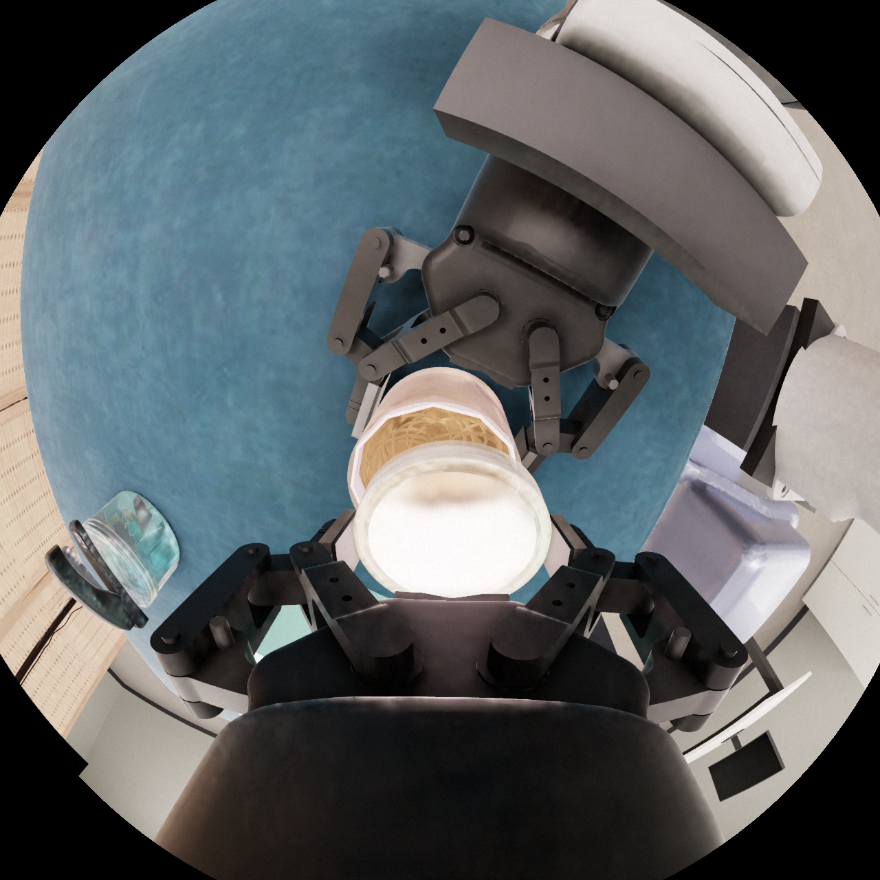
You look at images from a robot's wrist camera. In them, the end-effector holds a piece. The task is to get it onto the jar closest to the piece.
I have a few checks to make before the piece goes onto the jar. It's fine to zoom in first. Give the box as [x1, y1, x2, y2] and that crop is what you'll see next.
[290, 240, 680, 630]
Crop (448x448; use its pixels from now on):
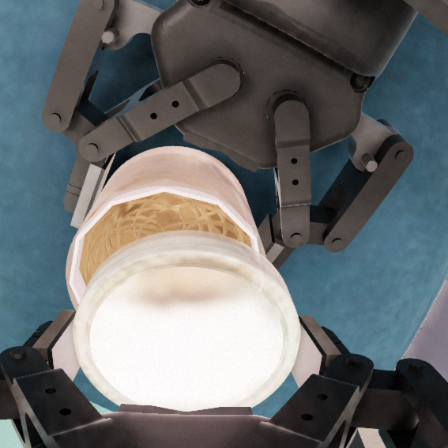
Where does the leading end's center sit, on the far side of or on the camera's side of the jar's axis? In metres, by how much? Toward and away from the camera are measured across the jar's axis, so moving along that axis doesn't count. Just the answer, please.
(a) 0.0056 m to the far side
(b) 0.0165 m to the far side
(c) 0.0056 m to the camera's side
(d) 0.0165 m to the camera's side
b
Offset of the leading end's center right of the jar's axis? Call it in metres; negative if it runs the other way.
0.0091
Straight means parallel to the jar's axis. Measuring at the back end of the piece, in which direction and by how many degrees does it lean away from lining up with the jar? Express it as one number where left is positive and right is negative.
+2°
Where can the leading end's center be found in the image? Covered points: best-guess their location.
[186, 328]
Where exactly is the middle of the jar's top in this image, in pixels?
[163, 283]
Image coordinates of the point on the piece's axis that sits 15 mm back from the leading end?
[186, 353]
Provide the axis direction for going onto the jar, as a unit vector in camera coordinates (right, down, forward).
[0.01, -0.40, 0.92]
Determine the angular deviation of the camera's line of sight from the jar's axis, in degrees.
31°
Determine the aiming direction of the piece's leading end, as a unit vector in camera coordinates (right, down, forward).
[0.04, -0.40, 0.92]
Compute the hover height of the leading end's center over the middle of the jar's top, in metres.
0.0062 m
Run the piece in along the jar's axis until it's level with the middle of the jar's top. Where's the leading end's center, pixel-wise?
[186, 318]
